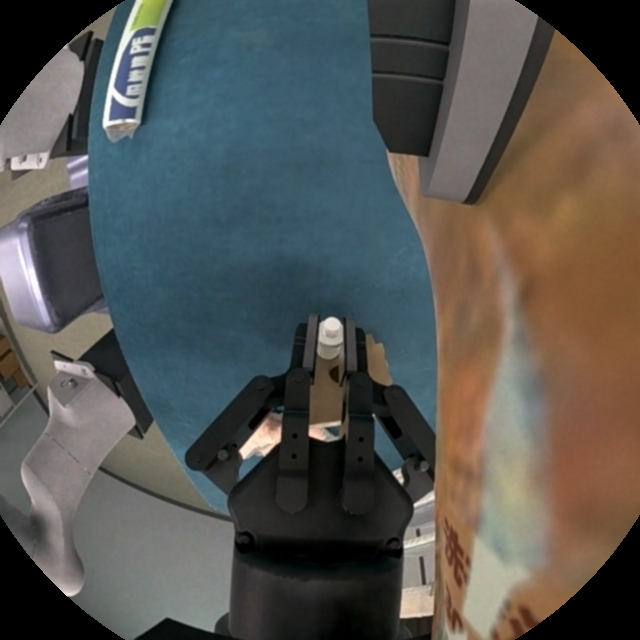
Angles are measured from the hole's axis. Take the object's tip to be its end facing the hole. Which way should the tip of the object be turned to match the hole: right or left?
Right
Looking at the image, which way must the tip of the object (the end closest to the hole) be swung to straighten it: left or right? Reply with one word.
right
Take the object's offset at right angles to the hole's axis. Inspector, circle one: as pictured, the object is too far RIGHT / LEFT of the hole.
Left
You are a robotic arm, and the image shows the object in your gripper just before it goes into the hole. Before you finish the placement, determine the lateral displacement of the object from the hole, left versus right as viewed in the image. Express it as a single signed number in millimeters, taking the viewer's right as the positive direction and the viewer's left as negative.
-11.2 mm
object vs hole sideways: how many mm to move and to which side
11.2 mm, right
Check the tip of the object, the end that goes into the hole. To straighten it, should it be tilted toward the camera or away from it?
Away from it
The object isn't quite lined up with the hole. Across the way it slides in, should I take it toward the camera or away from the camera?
toward
